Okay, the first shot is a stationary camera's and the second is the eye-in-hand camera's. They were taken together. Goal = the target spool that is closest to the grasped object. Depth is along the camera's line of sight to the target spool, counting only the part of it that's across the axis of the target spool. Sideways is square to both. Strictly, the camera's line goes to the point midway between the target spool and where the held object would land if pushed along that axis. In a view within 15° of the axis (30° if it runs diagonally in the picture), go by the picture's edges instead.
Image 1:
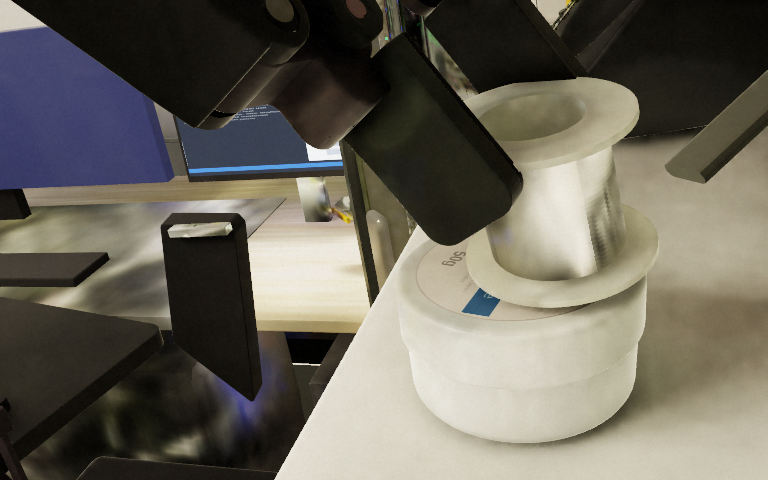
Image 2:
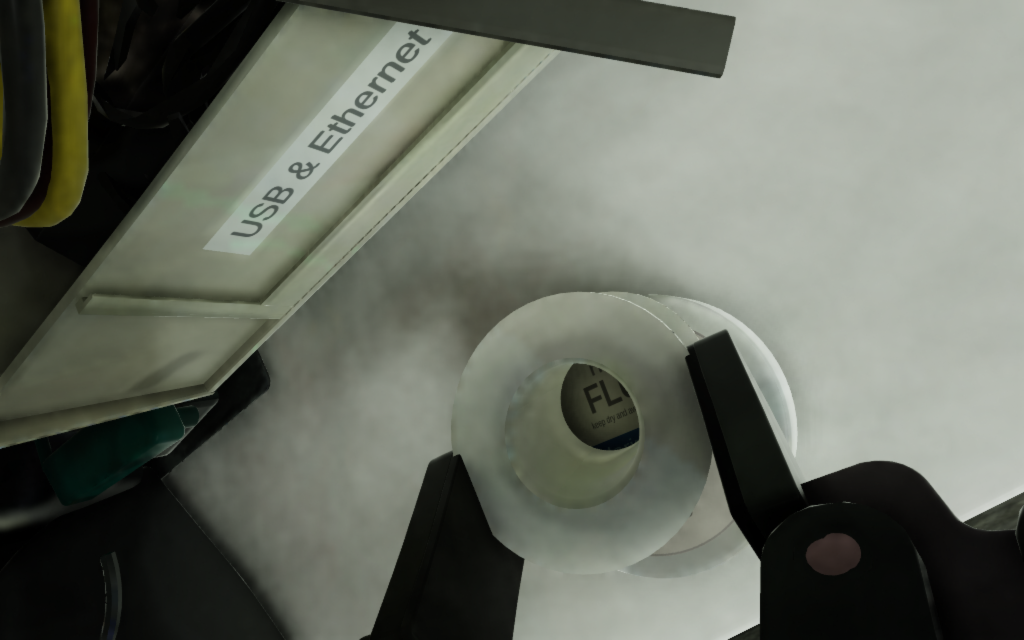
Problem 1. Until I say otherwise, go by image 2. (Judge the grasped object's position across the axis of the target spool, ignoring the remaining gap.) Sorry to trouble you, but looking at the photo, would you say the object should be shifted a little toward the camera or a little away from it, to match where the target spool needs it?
toward

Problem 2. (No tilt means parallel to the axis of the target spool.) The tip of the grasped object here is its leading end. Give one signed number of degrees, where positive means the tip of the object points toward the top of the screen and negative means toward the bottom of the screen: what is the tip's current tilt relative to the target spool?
4

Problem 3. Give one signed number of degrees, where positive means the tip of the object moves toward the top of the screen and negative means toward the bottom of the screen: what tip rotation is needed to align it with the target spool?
-4

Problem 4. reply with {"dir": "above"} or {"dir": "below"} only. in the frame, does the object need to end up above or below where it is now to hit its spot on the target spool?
{"dir": "below"}

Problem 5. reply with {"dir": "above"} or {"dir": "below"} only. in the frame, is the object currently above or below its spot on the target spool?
{"dir": "above"}

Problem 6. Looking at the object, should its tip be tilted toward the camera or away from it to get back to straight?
toward
